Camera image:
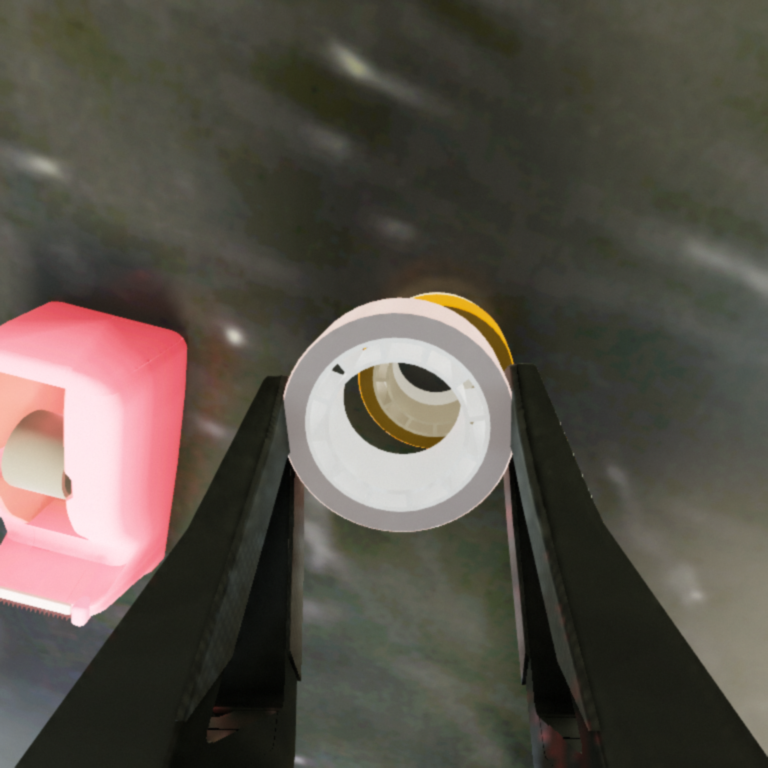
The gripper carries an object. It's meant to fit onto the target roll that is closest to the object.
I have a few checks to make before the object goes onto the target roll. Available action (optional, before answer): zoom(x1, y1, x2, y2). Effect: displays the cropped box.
zoom(150, 240, 590, 680)
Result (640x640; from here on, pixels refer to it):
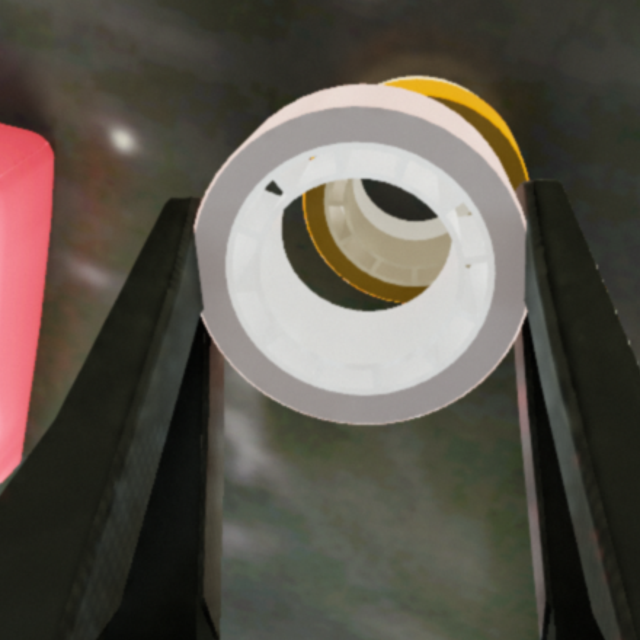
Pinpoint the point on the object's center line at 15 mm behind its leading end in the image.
(359, 268)
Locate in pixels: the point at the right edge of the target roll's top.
(530, 213)
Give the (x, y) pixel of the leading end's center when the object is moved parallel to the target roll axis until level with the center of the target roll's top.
(376, 165)
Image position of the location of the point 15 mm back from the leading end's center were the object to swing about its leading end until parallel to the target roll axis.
(359, 277)
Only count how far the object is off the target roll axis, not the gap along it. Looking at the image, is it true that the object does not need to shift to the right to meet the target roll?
No
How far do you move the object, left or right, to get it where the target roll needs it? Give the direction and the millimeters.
8 mm right
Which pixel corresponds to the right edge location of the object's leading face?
(516, 244)
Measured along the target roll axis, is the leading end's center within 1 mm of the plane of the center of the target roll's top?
no
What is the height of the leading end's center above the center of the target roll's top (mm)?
32 mm
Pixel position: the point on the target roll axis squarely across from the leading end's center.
(414, 280)
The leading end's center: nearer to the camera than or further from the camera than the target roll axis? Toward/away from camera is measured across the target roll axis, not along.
nearer
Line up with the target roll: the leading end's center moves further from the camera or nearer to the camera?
further
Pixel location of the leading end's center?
(366, 232)
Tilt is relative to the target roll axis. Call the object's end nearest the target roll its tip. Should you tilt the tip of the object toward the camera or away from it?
toward
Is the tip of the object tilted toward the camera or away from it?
away
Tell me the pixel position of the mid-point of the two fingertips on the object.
(361, 205)
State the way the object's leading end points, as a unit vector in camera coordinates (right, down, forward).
[0.09, -0.29, 0.95]
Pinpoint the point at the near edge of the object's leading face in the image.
(376, 83)
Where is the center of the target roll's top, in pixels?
(415, 204)
